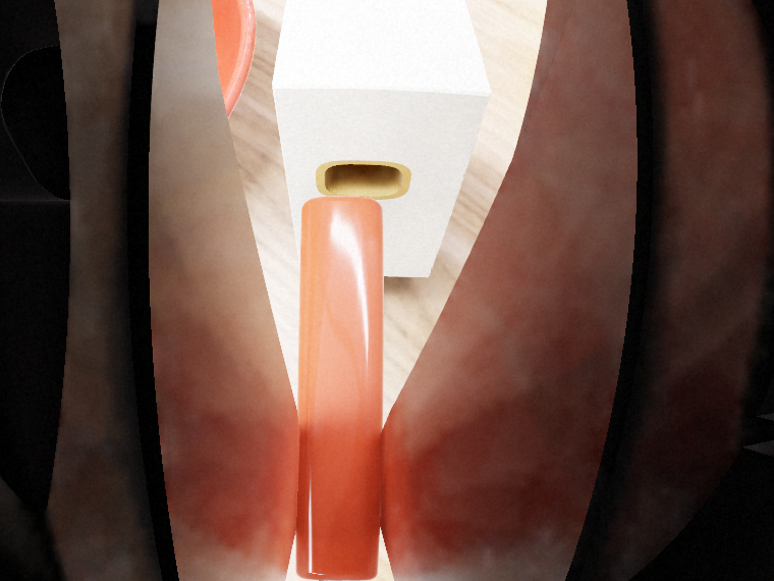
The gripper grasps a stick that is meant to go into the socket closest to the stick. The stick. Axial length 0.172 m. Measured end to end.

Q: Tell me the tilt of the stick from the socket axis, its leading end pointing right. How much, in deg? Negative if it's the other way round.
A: -1

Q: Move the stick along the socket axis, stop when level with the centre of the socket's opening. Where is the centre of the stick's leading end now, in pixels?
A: [342, 171]

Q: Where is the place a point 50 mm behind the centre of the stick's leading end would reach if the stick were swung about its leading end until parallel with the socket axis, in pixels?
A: [336, 404]

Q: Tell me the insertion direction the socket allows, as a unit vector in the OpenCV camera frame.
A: [0.04, -0.91, 0.41]

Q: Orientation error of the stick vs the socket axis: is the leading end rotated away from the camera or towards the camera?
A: away

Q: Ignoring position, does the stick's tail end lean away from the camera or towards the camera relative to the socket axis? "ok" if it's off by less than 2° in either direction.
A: towards

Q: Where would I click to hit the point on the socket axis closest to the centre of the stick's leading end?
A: [363, 214]

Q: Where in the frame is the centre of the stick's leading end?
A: [342, 205]

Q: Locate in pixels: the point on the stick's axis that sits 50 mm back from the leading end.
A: [340, 399]

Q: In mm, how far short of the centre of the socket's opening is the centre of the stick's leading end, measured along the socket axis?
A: 10.9 mm

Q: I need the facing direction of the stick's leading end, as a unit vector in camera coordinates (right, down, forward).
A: [0.03, -0.87, 0.49]

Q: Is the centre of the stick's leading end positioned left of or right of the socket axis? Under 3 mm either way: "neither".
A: left

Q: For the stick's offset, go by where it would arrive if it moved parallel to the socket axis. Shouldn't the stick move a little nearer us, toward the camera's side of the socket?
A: No

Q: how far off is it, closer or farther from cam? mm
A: closer, 3.8 mm

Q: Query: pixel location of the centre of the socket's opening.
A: [363, 180]

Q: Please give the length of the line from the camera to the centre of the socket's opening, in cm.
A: 13.5 cm
